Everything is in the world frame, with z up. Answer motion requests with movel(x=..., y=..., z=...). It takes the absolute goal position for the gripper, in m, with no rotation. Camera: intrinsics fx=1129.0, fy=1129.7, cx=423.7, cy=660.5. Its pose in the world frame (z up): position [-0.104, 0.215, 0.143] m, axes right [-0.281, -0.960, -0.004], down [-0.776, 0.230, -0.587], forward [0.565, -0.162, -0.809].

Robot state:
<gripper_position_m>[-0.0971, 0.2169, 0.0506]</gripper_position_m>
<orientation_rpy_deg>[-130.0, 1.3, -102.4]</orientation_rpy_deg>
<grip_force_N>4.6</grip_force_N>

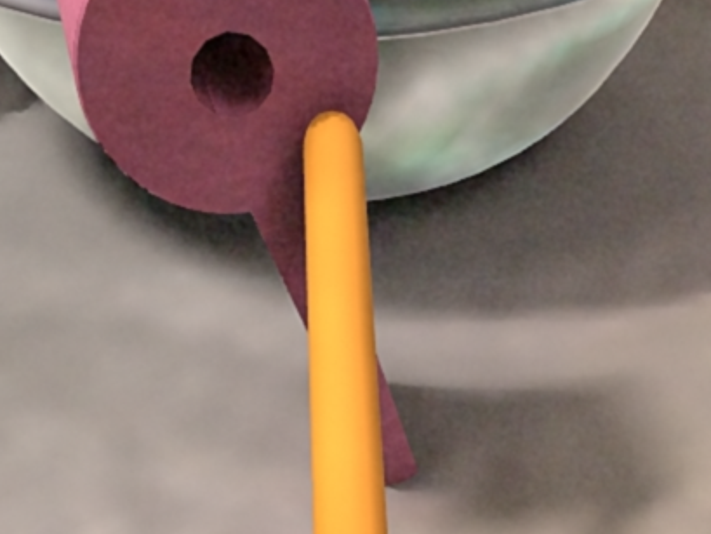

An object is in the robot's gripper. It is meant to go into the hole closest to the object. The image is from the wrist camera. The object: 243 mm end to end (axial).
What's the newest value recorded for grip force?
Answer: 4.6 N
